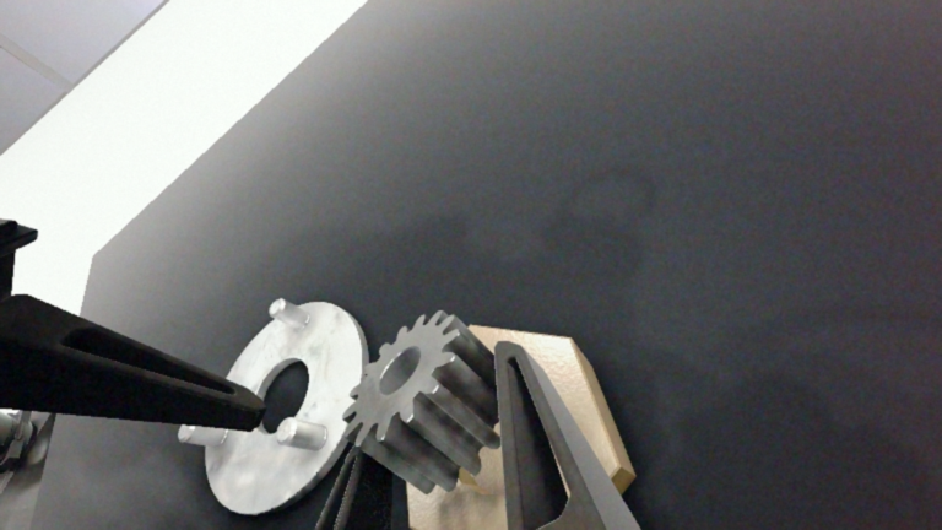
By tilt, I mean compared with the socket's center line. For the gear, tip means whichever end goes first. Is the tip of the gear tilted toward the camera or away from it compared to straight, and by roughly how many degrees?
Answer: Toward the camera, 22°

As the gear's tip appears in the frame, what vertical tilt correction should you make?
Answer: Tip tilted up

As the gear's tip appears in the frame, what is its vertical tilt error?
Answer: Tip tilted down

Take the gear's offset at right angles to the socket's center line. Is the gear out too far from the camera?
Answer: No

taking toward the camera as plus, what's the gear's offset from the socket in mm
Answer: +9.3 mm

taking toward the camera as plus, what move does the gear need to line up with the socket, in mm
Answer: -9.3 mm

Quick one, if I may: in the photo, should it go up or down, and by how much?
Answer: Up, 1.3 mm

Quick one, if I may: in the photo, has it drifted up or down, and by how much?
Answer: Down, 1.3 mm

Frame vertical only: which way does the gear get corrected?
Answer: Toward the top
